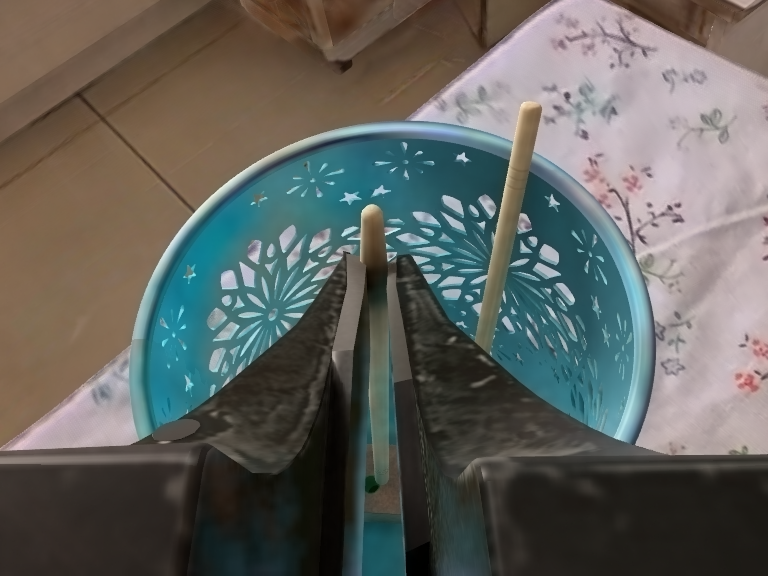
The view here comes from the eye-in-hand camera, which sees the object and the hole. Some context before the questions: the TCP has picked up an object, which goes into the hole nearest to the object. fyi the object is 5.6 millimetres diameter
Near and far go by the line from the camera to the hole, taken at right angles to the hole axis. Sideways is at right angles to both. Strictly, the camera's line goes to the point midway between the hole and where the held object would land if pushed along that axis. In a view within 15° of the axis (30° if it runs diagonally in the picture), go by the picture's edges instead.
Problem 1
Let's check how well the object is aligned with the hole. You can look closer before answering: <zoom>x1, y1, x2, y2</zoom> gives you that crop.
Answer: <zoom>340, 410, 440, 510</zoom>
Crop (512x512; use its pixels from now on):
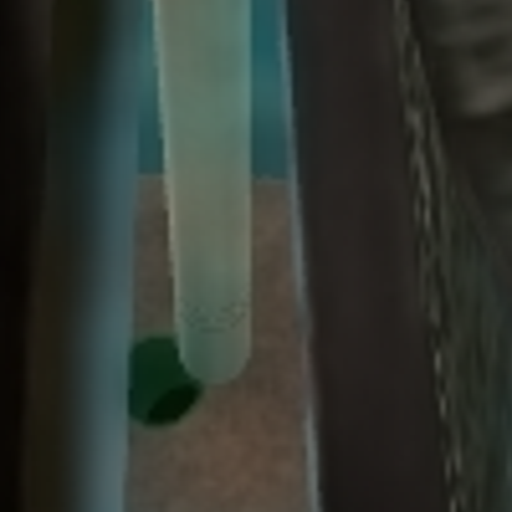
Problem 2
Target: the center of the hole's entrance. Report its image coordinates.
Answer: (158, 380)
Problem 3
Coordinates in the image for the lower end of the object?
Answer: (214, 350)
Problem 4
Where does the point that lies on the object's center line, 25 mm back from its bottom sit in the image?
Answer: (211, 269)
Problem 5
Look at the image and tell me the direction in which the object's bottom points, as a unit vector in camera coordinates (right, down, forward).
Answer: [0.01, 0.47, 0.88]
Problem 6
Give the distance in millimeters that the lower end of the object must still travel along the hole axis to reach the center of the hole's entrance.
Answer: 6 mm
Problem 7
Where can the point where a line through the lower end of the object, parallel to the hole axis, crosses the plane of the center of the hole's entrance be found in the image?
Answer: (224, 369)
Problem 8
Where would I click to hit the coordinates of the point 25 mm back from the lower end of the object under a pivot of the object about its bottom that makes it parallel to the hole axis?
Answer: (166, 260)
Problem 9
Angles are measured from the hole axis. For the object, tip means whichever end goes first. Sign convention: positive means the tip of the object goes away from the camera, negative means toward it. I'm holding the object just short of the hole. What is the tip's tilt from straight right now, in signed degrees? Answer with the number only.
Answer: 5
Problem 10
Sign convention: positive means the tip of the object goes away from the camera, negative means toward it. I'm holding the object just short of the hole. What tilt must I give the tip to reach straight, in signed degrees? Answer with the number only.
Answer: -5
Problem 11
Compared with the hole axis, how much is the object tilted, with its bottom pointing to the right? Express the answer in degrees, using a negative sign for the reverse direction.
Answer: -6
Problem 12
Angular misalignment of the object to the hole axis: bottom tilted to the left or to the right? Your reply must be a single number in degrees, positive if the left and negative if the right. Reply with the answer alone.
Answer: 6
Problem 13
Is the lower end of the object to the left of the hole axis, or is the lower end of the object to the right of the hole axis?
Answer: Right
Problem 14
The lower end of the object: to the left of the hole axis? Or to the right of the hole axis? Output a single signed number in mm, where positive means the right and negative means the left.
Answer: 5
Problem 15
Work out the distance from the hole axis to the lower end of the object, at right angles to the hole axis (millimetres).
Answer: 5
